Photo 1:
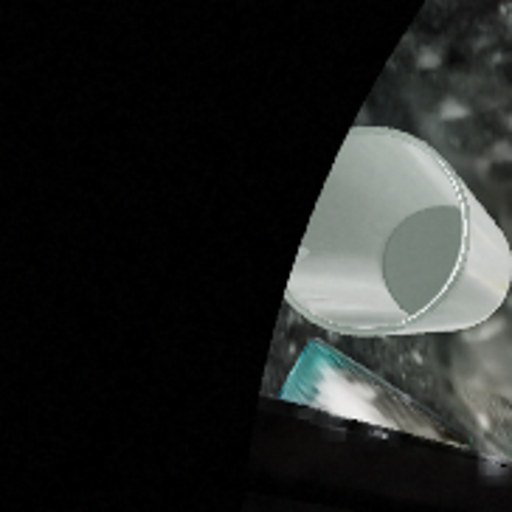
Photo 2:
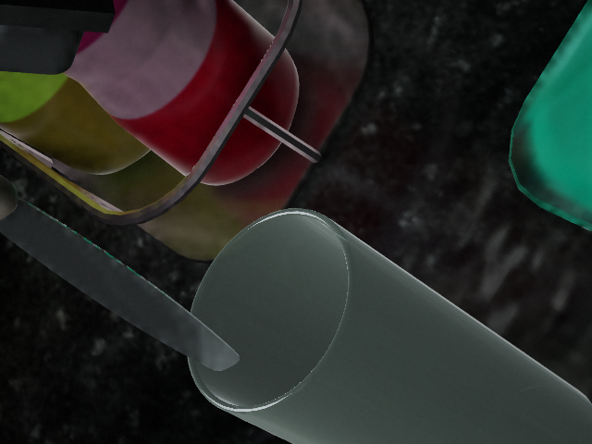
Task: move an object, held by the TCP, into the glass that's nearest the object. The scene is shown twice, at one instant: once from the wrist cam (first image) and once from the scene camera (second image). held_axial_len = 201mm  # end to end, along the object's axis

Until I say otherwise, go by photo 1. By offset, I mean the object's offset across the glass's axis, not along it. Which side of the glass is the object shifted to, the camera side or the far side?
The far side, 17.0 mm.
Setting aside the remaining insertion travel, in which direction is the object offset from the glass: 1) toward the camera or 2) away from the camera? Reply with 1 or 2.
2
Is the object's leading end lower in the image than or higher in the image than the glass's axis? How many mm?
Lower, 11.4 mm
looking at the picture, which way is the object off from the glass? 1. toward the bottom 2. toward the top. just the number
1
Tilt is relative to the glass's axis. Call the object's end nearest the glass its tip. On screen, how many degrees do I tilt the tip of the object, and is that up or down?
6°, down
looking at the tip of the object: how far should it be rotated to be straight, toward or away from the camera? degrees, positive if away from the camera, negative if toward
-7°
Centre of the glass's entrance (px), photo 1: [359, 228]
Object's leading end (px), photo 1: [297, 247]
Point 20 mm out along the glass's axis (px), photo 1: [340, 221]
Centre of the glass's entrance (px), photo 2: [267, 308]
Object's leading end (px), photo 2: [231, 365]
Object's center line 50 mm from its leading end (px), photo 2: [138, 307]
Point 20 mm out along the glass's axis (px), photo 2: [224, 284]
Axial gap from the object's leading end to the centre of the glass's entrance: 2.9 mm
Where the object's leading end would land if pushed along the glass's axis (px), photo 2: [237, 368]
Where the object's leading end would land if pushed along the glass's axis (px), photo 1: [301, 247]
